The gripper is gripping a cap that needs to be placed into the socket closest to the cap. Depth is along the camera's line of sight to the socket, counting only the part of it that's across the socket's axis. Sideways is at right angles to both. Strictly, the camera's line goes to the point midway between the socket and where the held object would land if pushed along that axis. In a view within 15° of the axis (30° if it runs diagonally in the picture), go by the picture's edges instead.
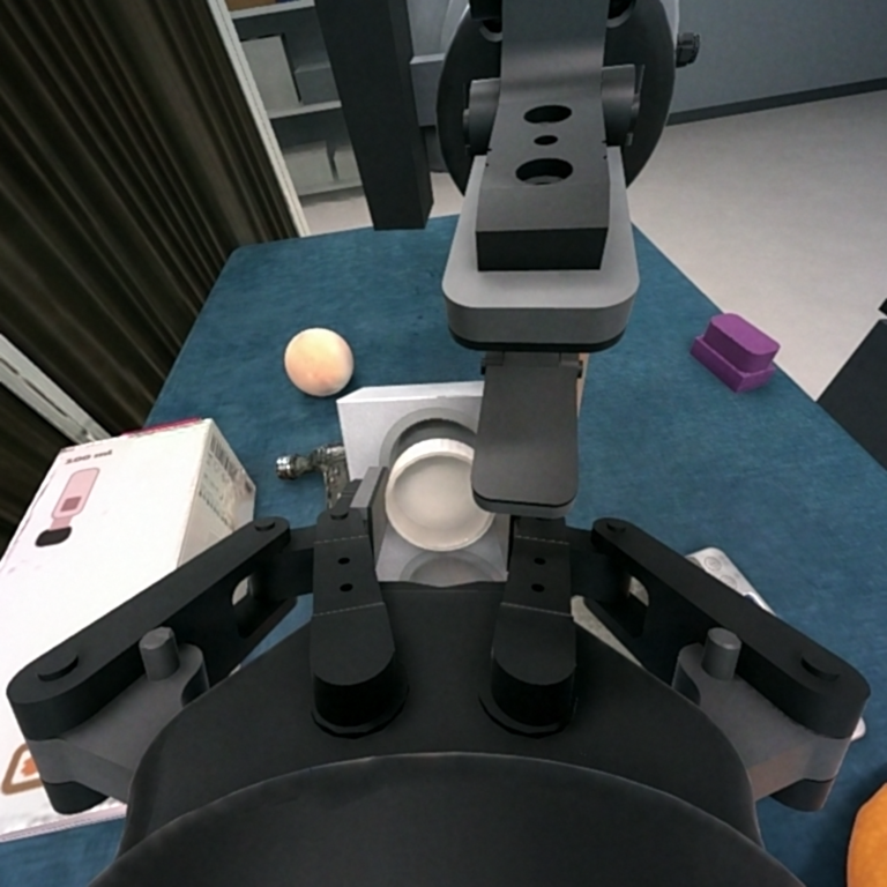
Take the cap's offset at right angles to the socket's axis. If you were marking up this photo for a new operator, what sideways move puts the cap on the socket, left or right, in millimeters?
Left, 3.2 mm
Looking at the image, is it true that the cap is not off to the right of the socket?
No
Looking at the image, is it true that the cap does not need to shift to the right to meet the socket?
Yes
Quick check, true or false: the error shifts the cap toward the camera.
False
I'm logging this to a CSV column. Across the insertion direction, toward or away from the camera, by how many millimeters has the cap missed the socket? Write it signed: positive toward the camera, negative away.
-2.2
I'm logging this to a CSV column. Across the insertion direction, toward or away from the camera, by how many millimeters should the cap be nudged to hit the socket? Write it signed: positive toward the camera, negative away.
2.2
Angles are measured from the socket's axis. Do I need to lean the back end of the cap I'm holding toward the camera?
No.
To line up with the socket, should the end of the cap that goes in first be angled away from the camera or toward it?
toward
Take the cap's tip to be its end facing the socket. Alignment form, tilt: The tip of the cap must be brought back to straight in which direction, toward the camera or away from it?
The tip must be brought back 6° toward the camera.
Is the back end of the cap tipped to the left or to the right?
right
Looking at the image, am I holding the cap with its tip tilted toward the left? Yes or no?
Yes
